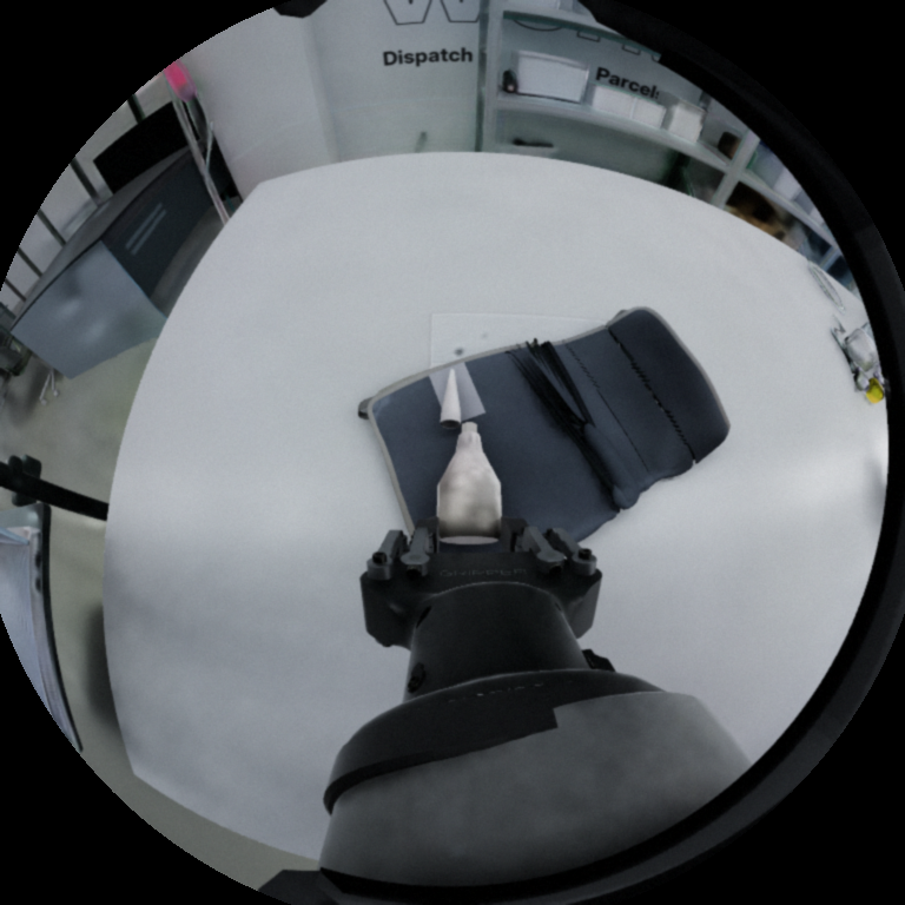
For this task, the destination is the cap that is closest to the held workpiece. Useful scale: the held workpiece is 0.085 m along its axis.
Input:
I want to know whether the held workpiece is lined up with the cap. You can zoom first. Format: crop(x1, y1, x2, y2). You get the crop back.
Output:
crop(390, 390, 510, 510)
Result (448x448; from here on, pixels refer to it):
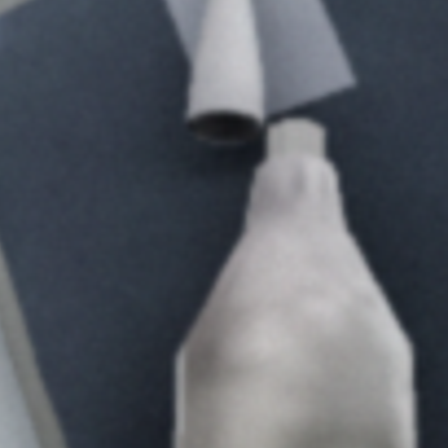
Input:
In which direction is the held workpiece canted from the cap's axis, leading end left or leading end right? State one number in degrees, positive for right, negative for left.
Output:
0
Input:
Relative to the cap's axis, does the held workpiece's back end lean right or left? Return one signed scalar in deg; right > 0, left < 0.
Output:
0
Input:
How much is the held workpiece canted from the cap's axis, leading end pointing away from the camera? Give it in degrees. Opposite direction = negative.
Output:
1
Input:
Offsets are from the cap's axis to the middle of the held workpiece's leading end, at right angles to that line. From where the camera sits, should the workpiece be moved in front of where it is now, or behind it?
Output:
behind
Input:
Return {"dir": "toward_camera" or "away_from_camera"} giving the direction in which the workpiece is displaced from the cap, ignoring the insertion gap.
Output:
{"dir": "toward_camera"}
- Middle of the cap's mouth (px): (225,127)
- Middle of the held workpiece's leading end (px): (295,132)
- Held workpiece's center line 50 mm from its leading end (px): (295,373)
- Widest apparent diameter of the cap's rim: 65 px
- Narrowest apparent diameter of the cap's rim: 30 px
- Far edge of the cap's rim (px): (225,141)
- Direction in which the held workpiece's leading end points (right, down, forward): [0.02, -0.92, 0.39]
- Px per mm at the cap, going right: 4.9
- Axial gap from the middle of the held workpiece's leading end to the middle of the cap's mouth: 3.2 mm
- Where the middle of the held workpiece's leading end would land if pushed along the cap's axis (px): (295,118)
